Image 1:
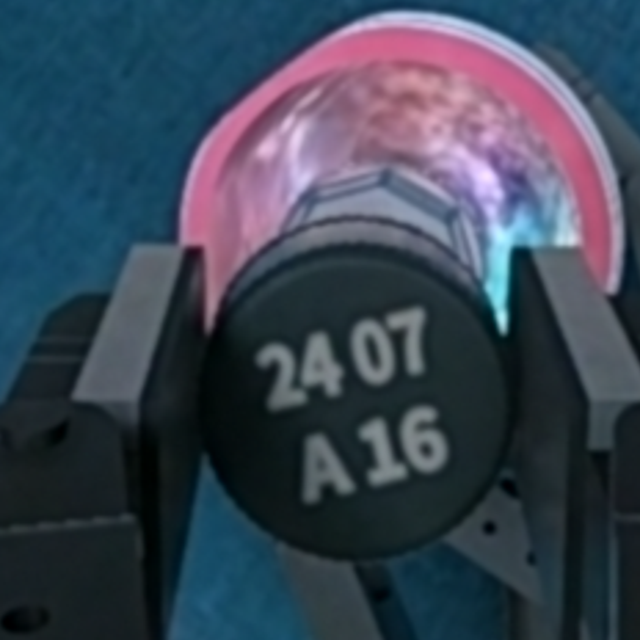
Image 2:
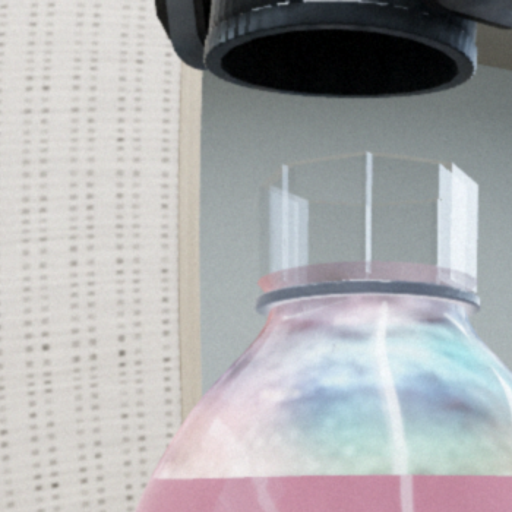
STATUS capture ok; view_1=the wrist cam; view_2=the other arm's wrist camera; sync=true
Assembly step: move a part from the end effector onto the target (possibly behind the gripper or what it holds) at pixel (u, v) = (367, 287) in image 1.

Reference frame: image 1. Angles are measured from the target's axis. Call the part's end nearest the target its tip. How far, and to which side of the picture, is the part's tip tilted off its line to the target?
6° to the left
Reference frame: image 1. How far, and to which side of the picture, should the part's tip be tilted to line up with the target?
6° to the right
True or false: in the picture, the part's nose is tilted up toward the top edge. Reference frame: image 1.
True
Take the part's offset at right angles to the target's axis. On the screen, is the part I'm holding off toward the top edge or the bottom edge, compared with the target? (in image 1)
bottom
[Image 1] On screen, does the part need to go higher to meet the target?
Yes
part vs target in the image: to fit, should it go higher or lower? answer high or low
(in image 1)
high
